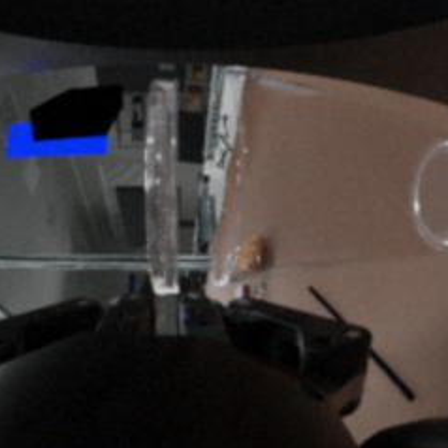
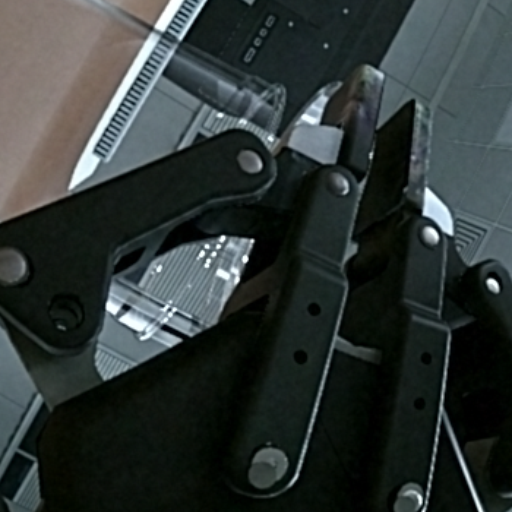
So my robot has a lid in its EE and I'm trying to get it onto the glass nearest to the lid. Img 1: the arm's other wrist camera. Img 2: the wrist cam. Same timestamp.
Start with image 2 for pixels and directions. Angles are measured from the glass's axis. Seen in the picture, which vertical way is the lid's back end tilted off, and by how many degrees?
Up, 2°

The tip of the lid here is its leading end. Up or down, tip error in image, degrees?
Down 2°

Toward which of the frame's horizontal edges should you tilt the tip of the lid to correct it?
Toward the top edge

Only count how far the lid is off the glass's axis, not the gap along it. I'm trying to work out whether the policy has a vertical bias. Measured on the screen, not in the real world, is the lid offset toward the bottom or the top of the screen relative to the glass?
Top
